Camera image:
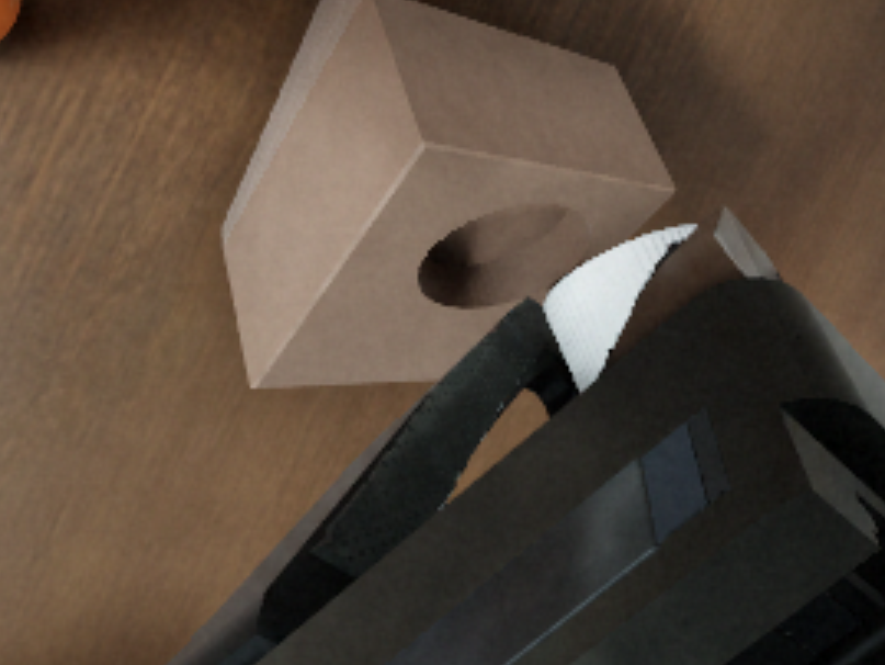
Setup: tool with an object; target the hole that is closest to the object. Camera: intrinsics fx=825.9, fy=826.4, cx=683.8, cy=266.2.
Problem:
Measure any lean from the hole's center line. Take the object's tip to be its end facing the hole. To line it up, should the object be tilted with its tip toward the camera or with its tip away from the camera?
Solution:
Tilt it 10° with its tip away from the camera.
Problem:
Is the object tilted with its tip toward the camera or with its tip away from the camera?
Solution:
It's tilted 10° with its tip toward the camera.
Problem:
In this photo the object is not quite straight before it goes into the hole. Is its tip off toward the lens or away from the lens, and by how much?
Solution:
Toward the lens, 10°
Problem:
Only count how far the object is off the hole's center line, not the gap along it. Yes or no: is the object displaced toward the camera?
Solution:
Yes
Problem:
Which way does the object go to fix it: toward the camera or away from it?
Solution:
Away from the camera, 7.1 mm.
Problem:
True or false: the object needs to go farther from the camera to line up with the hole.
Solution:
True
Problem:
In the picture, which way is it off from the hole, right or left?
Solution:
right
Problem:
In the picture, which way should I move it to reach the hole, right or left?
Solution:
left
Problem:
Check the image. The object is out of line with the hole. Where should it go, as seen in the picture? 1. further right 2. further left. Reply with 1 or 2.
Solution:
2
